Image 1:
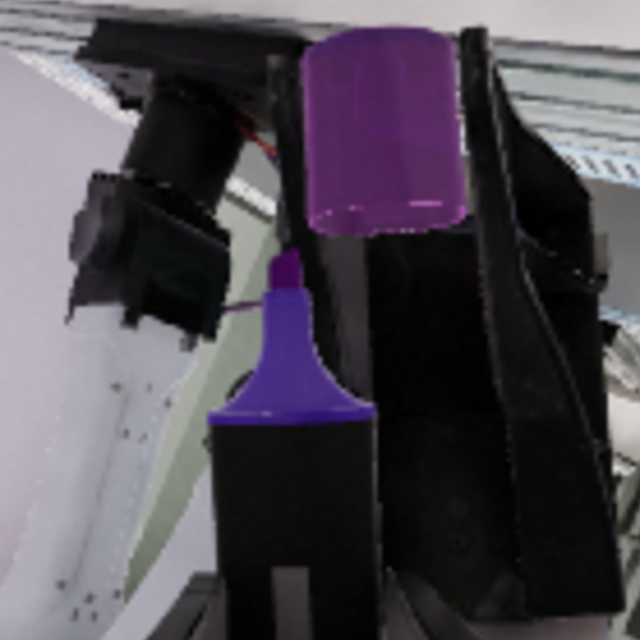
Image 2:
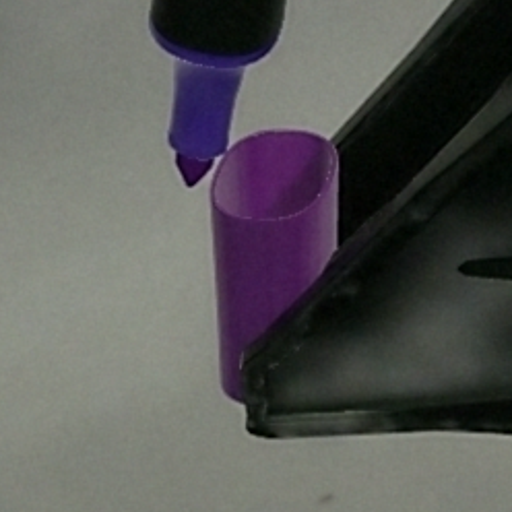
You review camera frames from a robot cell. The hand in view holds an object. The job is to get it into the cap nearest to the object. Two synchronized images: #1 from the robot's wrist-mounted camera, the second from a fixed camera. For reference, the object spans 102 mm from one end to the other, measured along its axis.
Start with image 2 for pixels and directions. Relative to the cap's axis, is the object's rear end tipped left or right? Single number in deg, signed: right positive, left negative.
10
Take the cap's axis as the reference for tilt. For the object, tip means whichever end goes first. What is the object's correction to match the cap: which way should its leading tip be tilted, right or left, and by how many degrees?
Right, 10 degrees
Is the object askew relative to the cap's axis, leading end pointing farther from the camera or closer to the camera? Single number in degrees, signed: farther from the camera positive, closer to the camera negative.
3
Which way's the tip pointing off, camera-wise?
Away from the camera.
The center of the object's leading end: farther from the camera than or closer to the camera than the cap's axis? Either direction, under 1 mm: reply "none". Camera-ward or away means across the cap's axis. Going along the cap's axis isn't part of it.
Closer
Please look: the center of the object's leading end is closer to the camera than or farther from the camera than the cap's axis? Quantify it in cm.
1.51 cm closer
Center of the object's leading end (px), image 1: [284, 249]
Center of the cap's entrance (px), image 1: [387, 219]
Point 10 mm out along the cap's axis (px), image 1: [390, 276]
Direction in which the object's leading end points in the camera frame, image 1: [-0.04, -1.00, -0.08]
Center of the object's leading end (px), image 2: [190, 187]
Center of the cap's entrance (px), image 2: [273, 173]
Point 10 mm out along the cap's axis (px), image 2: [272, 107]
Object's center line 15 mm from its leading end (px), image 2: [205, 89]
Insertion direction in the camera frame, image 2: [-0.01, 0.85, 0.52]
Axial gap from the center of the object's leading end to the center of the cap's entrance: 0.62 cm
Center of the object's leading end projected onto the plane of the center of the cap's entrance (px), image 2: [192, 229]
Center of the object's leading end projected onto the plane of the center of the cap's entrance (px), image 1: [282, 212]
